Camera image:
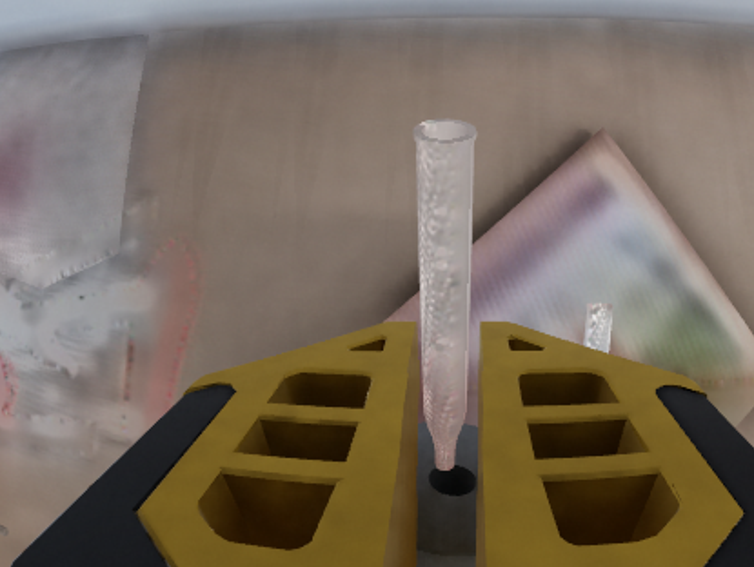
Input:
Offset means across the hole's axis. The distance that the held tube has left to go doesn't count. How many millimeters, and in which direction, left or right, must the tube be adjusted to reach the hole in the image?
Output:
1.8 mm, right

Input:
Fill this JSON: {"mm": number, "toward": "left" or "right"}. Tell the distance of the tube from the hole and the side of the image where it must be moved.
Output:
{"mm": 1.8, "toward": "right"}

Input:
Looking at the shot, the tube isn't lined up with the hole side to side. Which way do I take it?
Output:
Right

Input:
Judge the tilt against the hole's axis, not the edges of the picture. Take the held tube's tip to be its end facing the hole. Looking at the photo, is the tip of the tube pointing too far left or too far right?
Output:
It's pointing too far right.

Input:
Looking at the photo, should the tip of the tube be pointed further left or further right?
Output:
It should be pointed further left.

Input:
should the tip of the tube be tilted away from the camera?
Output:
no

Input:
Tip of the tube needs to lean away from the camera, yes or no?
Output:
No

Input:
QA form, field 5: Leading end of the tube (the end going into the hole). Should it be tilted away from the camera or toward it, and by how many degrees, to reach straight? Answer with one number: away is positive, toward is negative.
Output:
-14°

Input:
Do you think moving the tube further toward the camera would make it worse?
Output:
No

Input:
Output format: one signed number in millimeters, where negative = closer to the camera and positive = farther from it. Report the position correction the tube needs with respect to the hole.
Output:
-1.4
